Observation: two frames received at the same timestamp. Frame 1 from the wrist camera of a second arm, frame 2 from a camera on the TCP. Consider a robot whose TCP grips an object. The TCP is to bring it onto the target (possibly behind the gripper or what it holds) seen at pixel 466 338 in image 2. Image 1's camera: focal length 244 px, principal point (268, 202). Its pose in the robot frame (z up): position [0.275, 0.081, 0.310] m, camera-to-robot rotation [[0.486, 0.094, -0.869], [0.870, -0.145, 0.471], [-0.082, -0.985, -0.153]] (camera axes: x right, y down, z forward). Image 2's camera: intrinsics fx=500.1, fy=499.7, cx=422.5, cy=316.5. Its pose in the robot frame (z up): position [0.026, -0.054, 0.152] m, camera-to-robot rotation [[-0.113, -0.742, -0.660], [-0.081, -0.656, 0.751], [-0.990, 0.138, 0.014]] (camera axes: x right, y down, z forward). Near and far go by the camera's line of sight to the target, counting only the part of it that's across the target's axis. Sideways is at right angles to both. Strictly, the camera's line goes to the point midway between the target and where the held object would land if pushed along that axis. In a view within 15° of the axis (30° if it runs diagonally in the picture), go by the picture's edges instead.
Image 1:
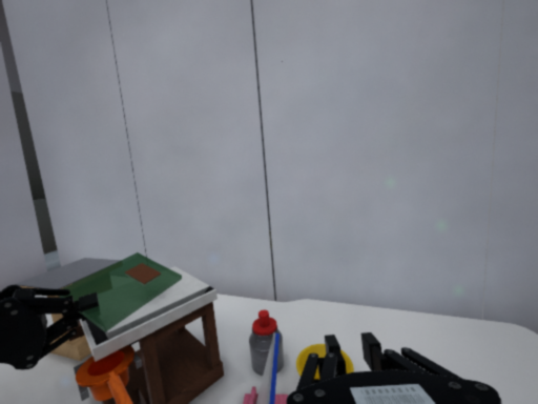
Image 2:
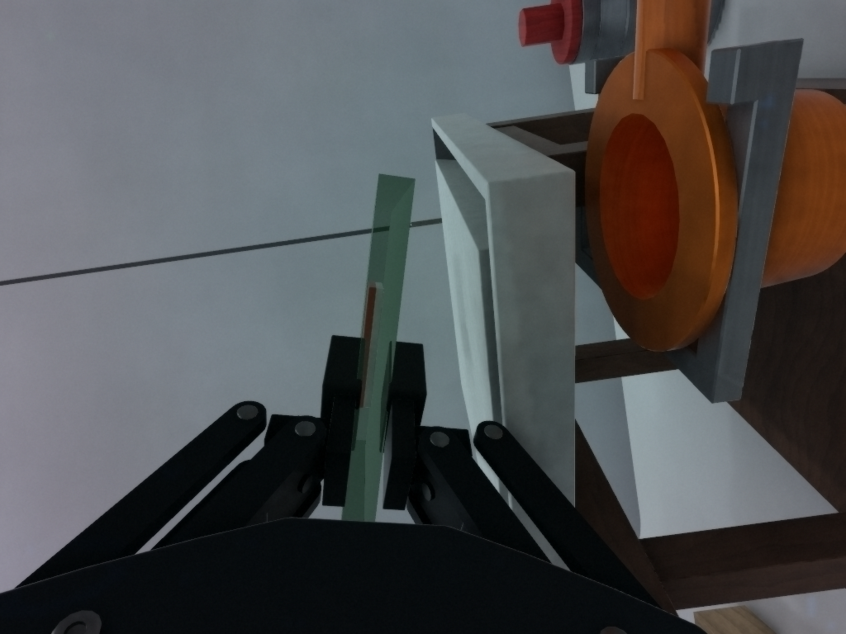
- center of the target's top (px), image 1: (145, 295)
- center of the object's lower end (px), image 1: (124, 286)
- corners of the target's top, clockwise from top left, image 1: (73, 302), (175, 266), (216, 289), (91, 349)
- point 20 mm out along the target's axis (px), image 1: (143, 282)
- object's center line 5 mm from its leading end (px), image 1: (124, 283)
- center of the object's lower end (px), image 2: (381, 359)
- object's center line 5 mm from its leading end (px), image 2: (364, 358)
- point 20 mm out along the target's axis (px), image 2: (410, 346)
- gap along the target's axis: 28 mm
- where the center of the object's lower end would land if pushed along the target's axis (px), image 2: (473, 346)
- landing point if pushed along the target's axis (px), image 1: (128, 306)

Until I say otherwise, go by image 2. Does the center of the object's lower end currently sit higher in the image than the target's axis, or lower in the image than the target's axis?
lower

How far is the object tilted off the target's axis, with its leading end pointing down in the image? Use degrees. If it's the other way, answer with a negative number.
+13

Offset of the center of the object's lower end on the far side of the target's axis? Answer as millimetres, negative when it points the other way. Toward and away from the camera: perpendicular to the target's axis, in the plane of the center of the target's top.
-27

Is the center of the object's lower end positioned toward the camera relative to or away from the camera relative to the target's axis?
toward

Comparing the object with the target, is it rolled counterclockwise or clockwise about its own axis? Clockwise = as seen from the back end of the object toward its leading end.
counterclockwise

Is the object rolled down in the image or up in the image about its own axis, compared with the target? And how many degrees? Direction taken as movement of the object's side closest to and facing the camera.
17° up

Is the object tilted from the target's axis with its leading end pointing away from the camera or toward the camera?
away

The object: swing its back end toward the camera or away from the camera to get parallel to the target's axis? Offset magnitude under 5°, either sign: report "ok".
away

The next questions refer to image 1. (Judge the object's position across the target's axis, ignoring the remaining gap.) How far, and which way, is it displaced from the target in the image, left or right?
22 mm left

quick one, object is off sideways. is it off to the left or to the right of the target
to the left
